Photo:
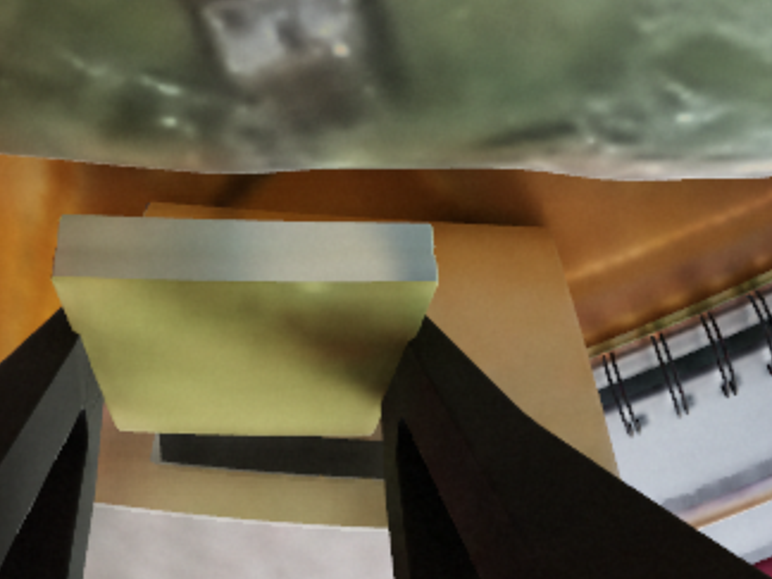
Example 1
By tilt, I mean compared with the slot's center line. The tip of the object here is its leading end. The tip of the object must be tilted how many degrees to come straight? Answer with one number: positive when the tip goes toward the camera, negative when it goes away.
+24.6°

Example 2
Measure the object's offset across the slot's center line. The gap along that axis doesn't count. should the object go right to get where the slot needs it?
yes

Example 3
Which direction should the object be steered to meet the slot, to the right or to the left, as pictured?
It should be steered to the right.

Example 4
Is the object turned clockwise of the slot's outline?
No.

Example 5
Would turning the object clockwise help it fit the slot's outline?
Yes.

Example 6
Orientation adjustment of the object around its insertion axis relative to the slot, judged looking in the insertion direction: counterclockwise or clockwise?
clockwise

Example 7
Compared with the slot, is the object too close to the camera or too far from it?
Too close
